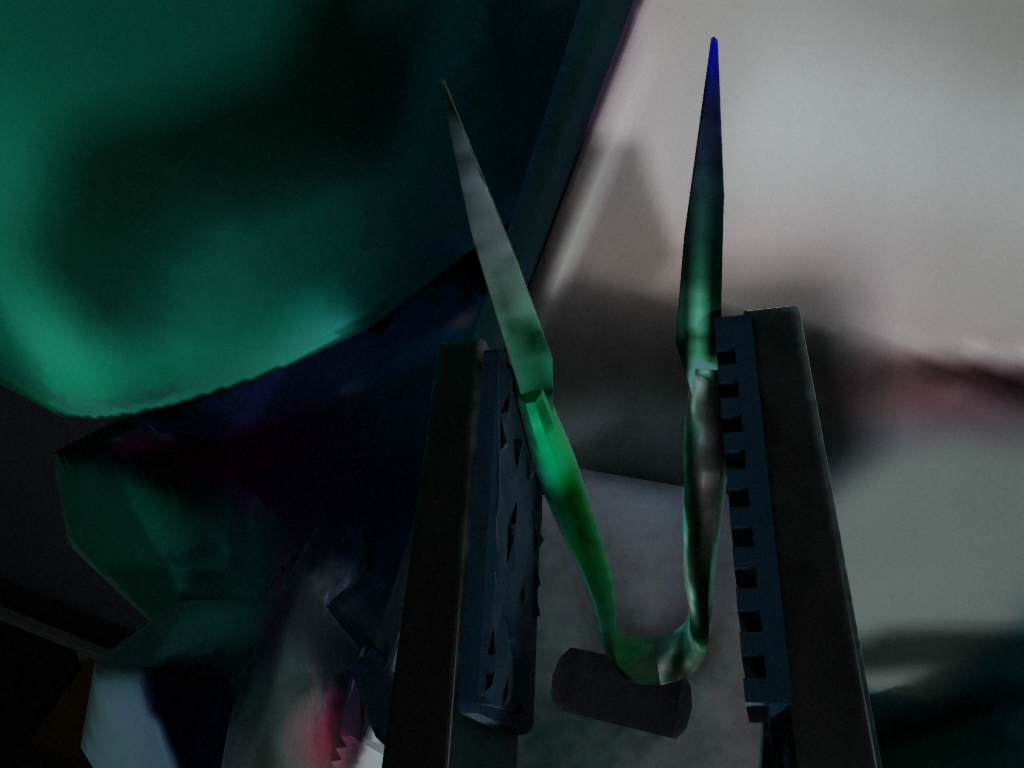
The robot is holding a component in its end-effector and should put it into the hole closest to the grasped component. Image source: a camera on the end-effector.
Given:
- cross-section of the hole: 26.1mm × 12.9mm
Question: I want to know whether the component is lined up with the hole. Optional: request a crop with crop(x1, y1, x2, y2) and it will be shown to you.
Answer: crop(420, 348, 840, 768)
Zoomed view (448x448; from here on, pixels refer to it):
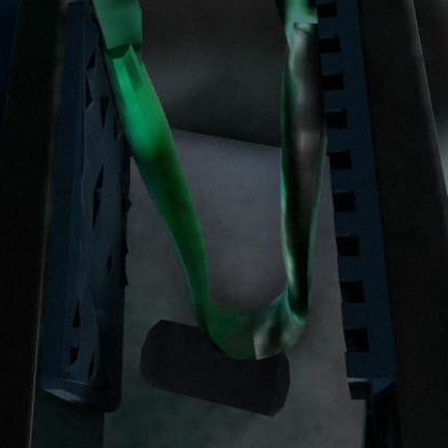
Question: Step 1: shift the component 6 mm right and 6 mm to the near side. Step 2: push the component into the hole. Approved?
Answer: Not yet. That move goes the wrong way. Tilt the component's back end 8 deg right and 2 deg to the far side, pivoting on its leading end. Turn it 17 deg clockwise, as seen from its back end. Shift the component 6 mm left and 6 mm to the near side. Then guide it straight in.
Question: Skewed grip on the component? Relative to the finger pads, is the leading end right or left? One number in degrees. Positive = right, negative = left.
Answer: -3
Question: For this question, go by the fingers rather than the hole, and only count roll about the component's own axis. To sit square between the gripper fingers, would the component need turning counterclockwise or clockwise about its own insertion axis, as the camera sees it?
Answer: Clockwise
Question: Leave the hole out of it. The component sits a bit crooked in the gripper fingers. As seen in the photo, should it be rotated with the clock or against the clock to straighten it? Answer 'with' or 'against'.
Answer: with
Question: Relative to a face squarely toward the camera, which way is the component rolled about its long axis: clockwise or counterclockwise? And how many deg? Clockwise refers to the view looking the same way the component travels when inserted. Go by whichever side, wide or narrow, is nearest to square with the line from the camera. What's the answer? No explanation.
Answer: Counterclockwise, 2 deg
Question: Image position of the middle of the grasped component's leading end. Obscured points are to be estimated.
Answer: (254, 337)
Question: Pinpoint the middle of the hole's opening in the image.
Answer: (214, 365)
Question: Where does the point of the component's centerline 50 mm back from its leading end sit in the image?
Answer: (229, 162)
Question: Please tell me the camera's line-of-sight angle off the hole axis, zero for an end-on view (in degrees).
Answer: 26 deg
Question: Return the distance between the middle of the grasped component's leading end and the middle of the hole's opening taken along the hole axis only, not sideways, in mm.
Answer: 2 mm
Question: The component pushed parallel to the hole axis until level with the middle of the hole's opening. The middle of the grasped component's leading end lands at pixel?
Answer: (253, 342)
